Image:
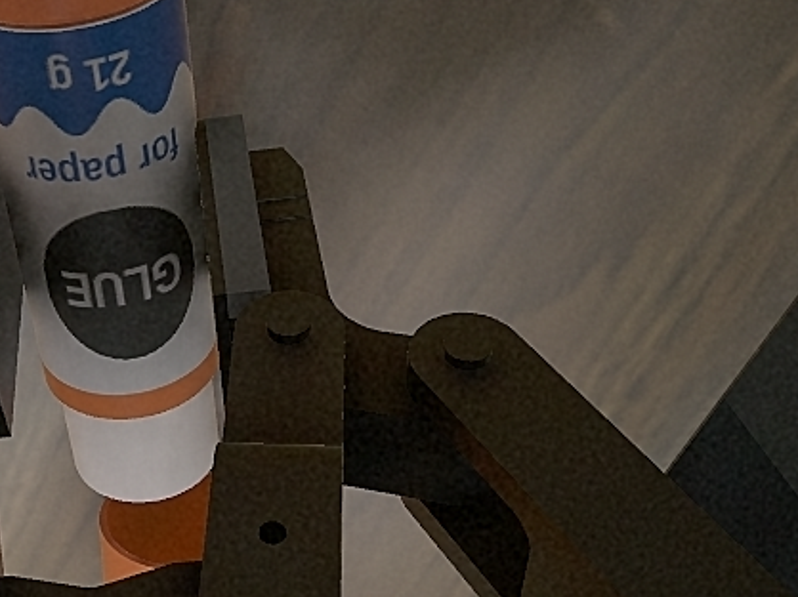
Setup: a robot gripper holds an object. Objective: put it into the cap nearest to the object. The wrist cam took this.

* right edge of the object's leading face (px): (219, 441)
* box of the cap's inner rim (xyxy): [107, 471, 250, 563]
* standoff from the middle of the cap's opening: 13.3 mm
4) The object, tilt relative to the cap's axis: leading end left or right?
right
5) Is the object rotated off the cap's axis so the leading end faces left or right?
right
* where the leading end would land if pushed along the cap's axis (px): (148, 509)
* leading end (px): (146, 448)
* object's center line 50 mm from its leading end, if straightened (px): (136, 174)
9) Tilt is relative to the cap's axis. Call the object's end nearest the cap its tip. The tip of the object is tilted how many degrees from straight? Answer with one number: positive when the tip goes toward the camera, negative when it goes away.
-8.8°
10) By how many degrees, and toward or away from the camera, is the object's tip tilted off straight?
8.8 degrees, away from the camera.
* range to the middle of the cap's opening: 20.9 cm
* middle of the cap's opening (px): (179, 515)
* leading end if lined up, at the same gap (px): (177, 453)
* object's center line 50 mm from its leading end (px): (106, 202)
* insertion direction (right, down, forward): [0.04, 0.86, 0.51]
